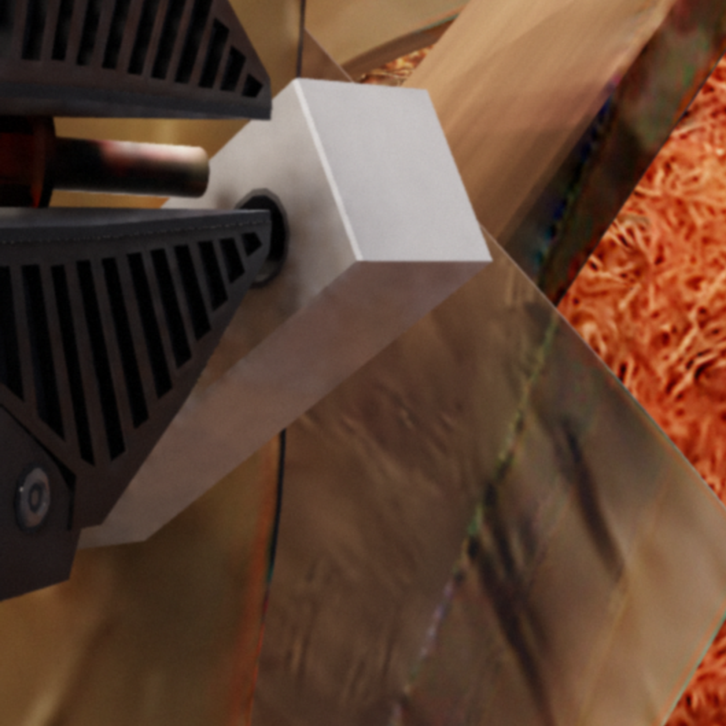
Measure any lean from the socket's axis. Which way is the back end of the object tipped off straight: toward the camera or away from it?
The back end is tipped away from the camera.
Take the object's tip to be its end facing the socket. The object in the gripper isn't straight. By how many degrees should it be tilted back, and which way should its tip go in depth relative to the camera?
15.4°, tip away from the camera
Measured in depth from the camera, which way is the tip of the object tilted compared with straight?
Toward the camera
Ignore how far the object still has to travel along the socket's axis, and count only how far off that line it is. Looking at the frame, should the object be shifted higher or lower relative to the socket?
Lower
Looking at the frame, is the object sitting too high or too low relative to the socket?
Too high
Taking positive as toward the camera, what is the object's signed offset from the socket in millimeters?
-4.5 mm
